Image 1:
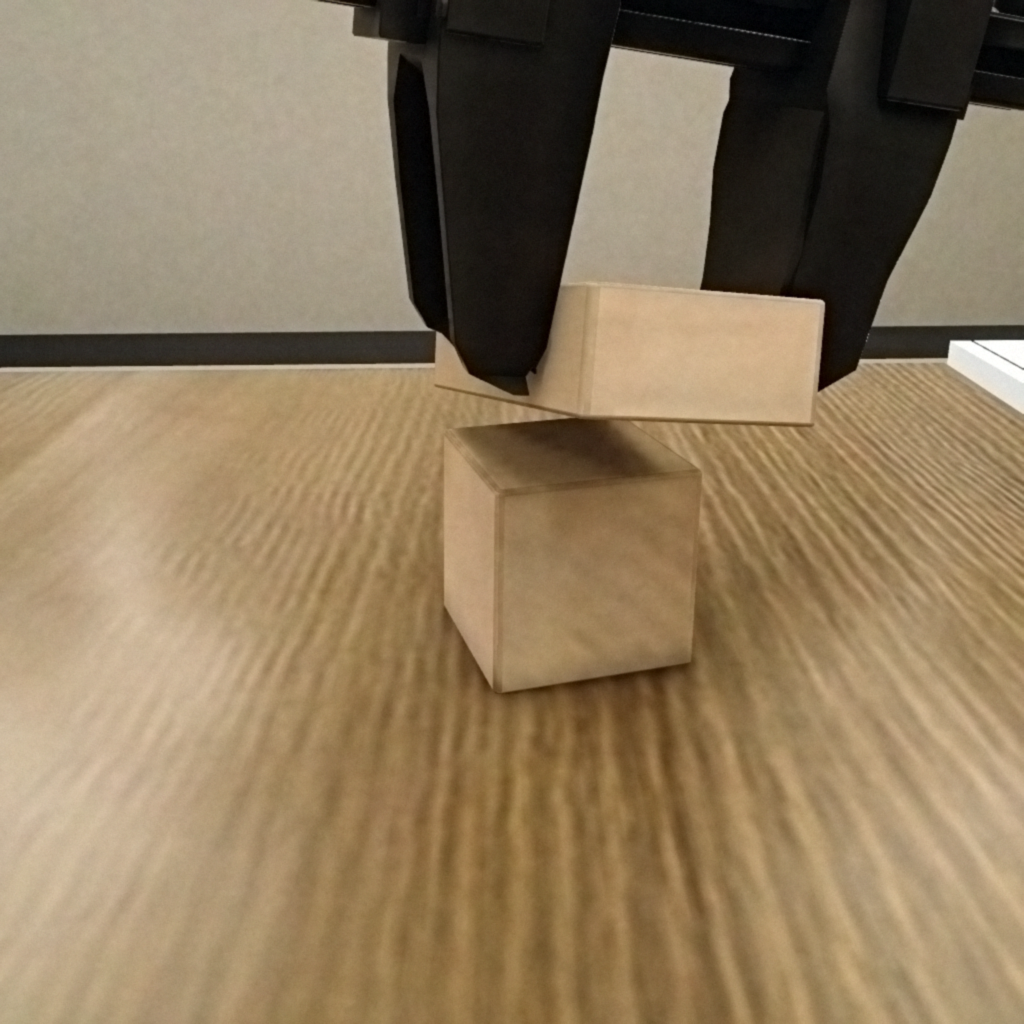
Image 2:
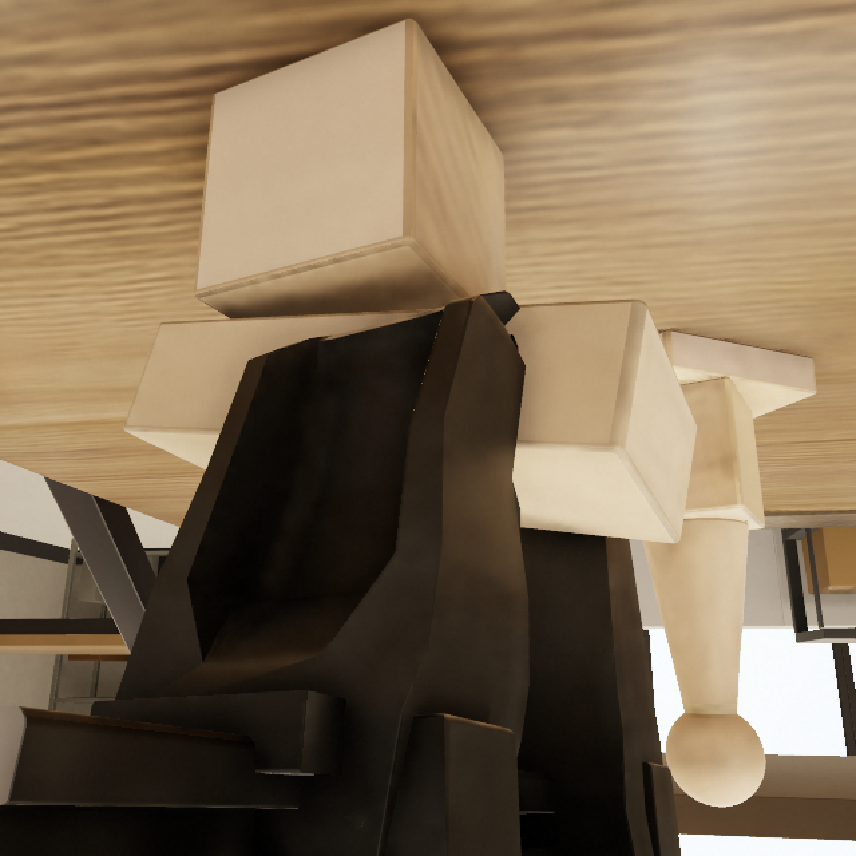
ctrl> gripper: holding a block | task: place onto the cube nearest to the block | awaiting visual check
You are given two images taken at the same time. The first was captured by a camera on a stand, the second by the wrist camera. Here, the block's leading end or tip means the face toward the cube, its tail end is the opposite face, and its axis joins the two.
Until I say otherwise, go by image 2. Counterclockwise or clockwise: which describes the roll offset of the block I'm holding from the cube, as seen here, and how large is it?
Counterclockwise, 2°.

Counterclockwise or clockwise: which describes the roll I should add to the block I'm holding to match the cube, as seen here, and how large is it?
Clockwise, 2°.

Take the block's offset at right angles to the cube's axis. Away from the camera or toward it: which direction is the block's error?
Toward the camera.

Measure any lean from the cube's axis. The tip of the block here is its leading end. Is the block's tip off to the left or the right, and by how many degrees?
The right, 13°

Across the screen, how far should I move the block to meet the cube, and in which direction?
7.7 mm to the left
